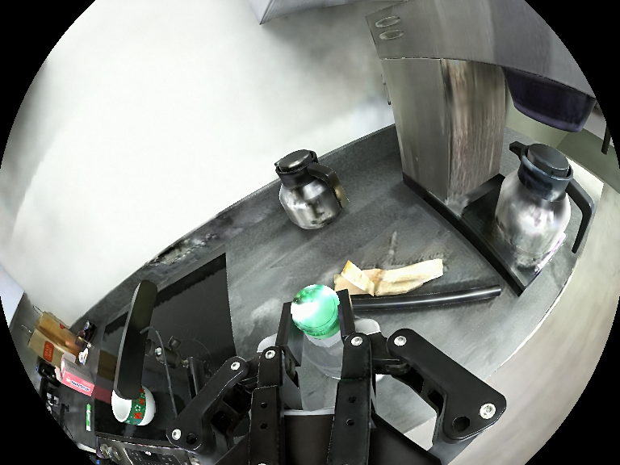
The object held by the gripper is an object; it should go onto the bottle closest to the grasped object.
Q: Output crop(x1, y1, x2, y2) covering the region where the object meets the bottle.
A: crop(270, 270, 370, 370)
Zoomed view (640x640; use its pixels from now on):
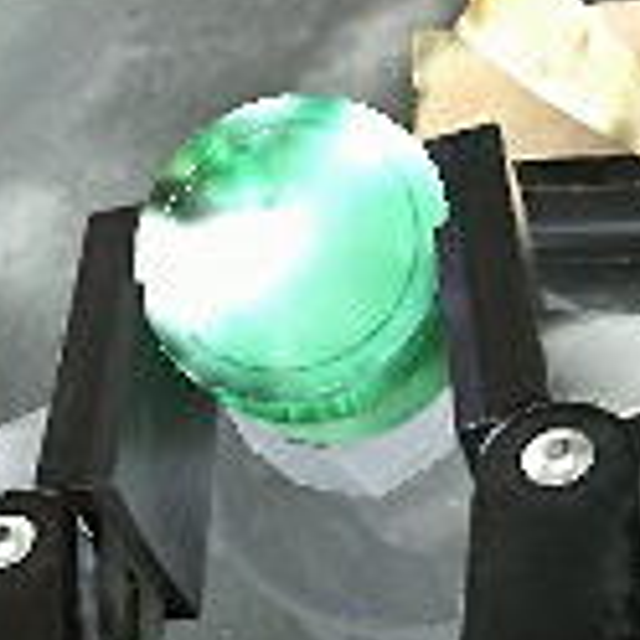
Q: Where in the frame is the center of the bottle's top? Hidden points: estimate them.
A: [319, 353]
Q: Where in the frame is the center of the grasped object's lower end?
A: [335, 298]
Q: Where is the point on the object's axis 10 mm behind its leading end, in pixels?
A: [311, 273]
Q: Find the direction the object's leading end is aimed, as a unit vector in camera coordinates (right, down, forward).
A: [0.28, 0.58, 0.76]
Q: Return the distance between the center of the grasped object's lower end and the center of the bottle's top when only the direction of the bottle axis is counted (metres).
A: 0.0079
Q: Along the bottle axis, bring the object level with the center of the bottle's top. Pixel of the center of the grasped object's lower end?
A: [358, 325]
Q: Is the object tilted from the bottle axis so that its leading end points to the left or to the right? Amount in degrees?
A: 4 degrees left
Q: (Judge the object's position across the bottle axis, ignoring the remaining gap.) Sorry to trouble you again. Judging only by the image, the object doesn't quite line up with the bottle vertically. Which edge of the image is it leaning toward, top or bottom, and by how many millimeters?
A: Top, 2.7 mm
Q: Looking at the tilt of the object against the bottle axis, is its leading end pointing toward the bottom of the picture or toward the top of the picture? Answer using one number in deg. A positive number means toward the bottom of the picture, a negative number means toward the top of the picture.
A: -7
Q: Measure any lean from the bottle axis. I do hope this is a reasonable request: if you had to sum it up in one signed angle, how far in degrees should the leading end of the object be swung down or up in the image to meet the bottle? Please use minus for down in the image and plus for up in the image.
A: -7°
